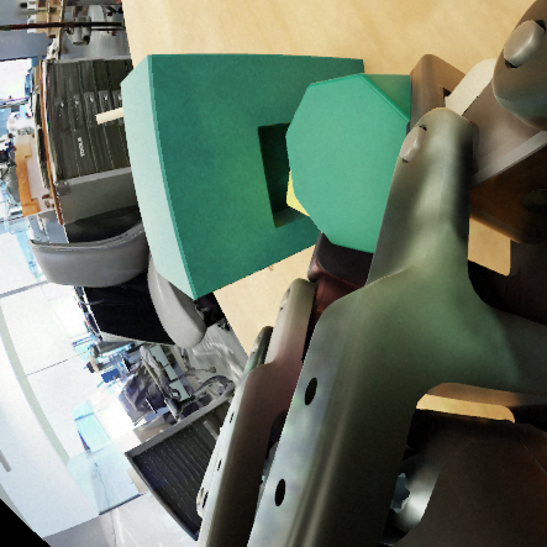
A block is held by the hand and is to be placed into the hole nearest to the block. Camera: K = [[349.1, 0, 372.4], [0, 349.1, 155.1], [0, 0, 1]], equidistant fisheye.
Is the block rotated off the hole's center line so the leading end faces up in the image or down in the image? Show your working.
Leading end at [340, 153]
20 mm back along its center line: [398, 152]
If it were straight, that would be at [399, 149]
The difference has a component of 3.4 px down in the image
At about 4.03 px/mm, that's 3.4 / 4.03 = 0.8 mm
Its rear end leans asin(0.8 / 20) = 2° that way, so its leading end points up in the image
Answer: Up

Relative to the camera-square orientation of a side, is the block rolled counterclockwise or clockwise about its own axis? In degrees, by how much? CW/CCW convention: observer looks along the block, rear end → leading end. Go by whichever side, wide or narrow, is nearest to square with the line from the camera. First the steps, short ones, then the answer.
Across its leading end, its midline runs from [336, 120] to [344, 184]
Square to the camera, that would run from [340, 120] to [340, 185]
So it's rolled about 9° counterclockwise
Answer: Counterclockwise, 9°

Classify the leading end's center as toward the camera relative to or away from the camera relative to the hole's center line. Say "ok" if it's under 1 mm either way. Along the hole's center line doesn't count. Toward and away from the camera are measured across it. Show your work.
Leading end at [340, 153], hole at [304, 168]
Gap along the axis ≈ 39.0 mm
Pushed straight in, it lands at [262, 158]
Its miss has a component of 41.5 px toward the camera
Scale that way ≈ 2.04 px/mm
Offset = 41.5 / 2.04 = 20.3 mm
Answer: Toward

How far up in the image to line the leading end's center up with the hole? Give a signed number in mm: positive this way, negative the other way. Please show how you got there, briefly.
Leading end at [340, 153], hole at [304, 168]
Gap along the axis ≈ 39.0 mm
Pushed straight in, it lands at [262, 158]
Its miss has a component of 12.1 px up in the image
Scale that way ≈ 2.62 px/mm
Offset = 12.1 / 2.62 = 4.6 mm
Answer: -4.6

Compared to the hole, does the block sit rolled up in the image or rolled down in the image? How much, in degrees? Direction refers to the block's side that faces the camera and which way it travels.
0°
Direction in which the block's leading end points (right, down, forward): [-0.78, 0.00, 0.63]
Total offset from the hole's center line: 20.9 mm
